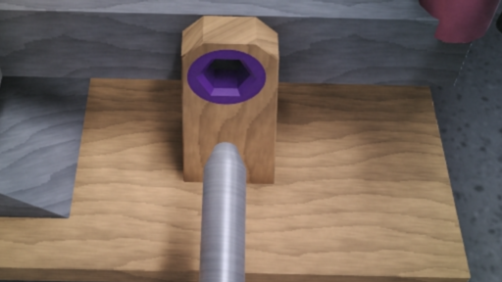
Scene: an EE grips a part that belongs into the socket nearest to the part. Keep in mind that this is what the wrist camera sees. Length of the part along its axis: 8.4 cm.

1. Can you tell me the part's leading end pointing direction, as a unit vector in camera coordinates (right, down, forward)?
[0.04, -0.90, 0.43]
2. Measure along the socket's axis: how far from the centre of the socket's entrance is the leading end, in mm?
24.1 mm
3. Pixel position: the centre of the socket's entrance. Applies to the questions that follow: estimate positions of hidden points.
[226, 77]
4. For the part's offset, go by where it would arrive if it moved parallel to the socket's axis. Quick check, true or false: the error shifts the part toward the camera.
True
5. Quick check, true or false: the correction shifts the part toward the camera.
False
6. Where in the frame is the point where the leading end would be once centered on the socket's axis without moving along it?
[226, 167]
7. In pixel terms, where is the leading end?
[225, 146]
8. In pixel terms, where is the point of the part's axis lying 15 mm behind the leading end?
[223, 219]
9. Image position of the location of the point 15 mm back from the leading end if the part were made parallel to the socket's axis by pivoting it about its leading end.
[225, 212]
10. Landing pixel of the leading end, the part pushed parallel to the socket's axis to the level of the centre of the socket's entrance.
[226, 55]
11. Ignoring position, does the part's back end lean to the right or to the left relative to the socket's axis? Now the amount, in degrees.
1° left
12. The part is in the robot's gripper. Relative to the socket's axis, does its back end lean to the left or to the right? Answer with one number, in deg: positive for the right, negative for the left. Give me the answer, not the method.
-1
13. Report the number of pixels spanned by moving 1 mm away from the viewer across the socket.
3.2
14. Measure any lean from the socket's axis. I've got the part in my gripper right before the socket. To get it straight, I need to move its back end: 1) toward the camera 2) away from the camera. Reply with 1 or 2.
1
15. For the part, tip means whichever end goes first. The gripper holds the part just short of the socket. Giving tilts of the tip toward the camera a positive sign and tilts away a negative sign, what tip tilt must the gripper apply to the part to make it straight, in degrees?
-10°
